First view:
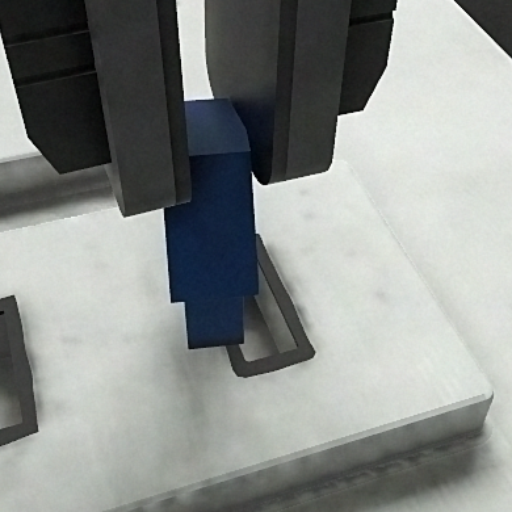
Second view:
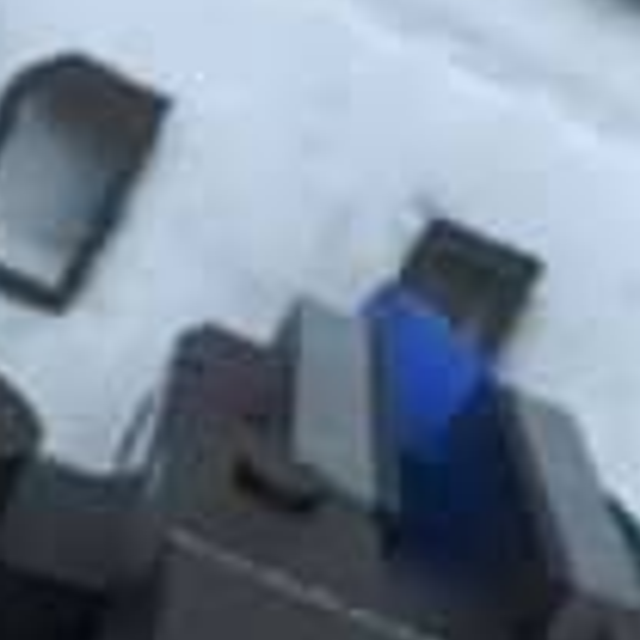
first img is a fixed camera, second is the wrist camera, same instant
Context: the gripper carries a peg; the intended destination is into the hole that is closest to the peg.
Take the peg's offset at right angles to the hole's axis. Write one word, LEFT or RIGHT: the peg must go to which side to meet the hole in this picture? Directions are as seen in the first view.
RIGHT
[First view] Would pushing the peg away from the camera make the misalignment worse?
No
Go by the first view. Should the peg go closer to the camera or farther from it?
Farther
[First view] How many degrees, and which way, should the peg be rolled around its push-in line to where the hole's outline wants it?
12° counterclockwise.
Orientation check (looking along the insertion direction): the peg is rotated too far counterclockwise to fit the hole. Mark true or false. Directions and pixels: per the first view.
False
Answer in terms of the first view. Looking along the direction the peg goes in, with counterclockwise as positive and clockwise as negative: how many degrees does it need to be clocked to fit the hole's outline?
12°
